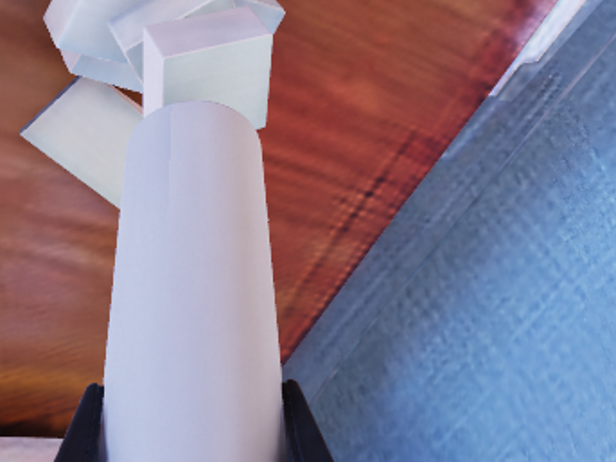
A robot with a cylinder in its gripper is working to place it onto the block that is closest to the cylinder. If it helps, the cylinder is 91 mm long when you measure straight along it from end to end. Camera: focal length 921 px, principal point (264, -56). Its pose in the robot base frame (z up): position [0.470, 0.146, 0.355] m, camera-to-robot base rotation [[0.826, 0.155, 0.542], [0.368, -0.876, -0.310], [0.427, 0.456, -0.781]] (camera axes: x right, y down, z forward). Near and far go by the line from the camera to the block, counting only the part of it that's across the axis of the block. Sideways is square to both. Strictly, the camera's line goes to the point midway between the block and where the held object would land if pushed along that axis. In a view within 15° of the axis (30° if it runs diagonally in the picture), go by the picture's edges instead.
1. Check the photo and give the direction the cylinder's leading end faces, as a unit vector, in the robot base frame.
[0.33, 0.13, -0.94]

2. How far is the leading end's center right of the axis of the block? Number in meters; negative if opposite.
-0.012

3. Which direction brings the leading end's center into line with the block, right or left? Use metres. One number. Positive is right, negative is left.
0.012

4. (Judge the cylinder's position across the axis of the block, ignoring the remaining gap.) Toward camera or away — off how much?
8 mm toward the camera.

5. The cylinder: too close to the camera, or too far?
Too close

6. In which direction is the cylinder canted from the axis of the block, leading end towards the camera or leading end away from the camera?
Away

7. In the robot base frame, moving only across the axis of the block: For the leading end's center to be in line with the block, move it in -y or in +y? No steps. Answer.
+y

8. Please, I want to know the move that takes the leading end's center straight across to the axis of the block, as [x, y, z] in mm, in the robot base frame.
[14.0, 2.6, 0.0]

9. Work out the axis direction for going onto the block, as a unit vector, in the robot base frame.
[0.00, 0.00, -1.00]

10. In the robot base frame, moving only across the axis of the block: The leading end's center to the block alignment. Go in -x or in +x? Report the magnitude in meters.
0.014 m +x

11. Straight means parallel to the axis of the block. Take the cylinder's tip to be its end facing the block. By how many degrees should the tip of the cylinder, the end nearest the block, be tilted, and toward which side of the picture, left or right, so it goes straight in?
19° to the left

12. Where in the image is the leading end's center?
(193, 151)

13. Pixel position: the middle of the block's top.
(217, 95)

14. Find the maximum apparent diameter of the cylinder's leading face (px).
135

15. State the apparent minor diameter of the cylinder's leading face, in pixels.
102

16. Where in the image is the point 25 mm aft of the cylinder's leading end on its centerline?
(195, 236)

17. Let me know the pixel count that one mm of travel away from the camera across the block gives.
2.9

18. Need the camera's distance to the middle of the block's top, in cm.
23.2 cm

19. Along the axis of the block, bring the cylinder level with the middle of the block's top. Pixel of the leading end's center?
(164, 100)

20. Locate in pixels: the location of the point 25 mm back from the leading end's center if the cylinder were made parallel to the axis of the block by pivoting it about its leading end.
(239, 228)

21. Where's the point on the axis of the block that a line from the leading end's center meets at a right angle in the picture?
(250, 144)
